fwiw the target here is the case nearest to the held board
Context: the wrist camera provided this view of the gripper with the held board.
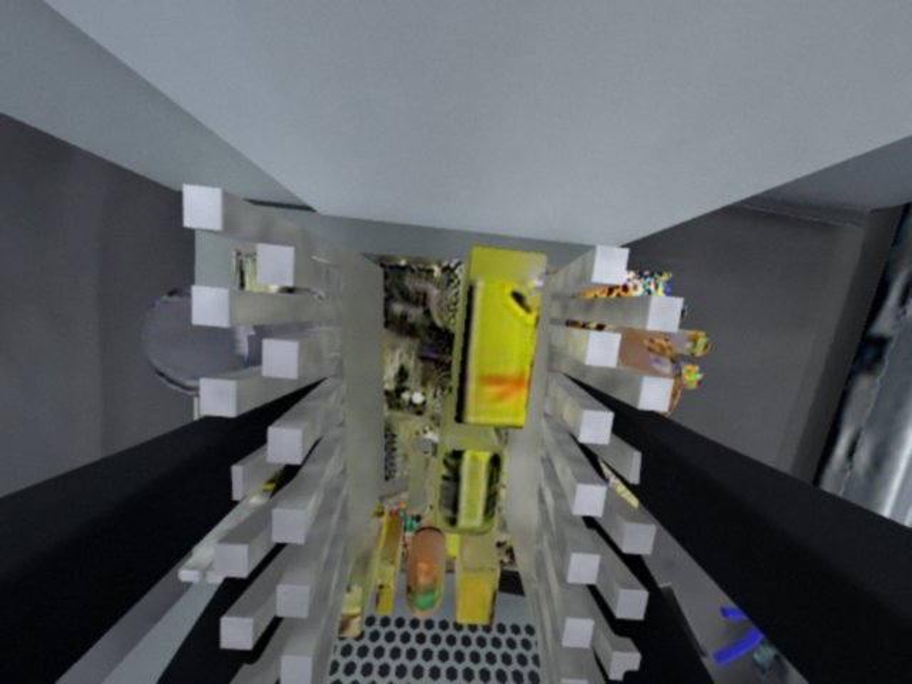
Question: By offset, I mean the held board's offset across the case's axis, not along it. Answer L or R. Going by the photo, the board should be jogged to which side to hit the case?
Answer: L

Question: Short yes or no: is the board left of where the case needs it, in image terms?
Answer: No

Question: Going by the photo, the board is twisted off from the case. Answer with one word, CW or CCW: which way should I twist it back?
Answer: CW

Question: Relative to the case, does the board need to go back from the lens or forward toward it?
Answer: Back from the lens, 5.3 mm.
